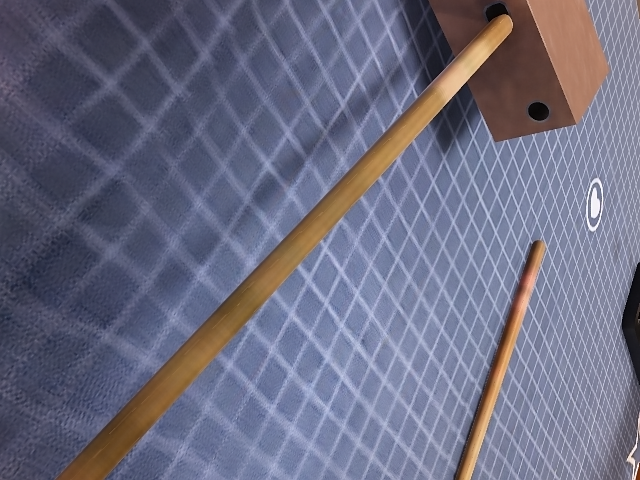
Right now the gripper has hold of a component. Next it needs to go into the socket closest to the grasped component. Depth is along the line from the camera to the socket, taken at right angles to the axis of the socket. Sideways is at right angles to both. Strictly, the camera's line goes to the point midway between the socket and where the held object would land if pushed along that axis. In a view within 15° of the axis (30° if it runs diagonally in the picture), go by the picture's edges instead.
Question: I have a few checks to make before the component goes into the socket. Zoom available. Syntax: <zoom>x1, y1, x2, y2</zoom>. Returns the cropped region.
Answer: <zoom>460, 0, 560, 100</zoom>
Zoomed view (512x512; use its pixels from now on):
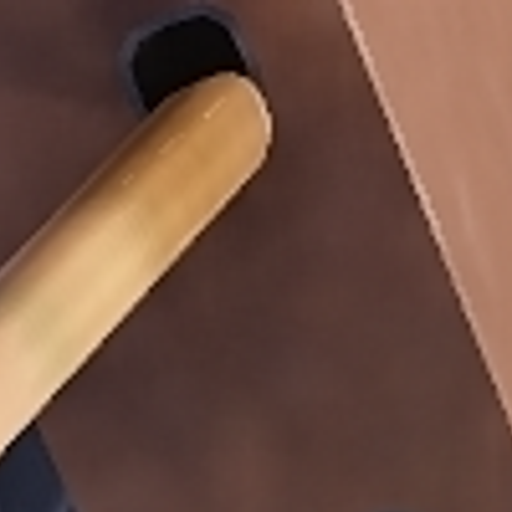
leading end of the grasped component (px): (230,112)
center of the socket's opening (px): (191,78)
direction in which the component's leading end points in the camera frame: [0.56, -0.62, 0.55]
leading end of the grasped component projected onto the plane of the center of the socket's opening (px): (255,84)
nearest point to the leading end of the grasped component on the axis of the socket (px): (165,106)
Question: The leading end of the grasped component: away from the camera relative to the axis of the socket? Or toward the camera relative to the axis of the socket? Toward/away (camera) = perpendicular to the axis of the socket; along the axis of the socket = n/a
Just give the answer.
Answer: toward
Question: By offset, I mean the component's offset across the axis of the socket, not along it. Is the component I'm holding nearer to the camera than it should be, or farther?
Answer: It's nearer than it should be.
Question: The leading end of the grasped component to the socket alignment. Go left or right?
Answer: left
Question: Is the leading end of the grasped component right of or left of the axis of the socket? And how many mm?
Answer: right, 4 mm
